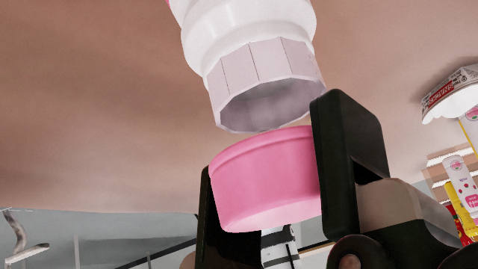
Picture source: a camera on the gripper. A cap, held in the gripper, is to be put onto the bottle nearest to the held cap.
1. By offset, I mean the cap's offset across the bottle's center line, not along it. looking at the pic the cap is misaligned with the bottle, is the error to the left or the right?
to the left
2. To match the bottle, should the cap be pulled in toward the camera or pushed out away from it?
Pulled in
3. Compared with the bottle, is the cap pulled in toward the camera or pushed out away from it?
Pushed out
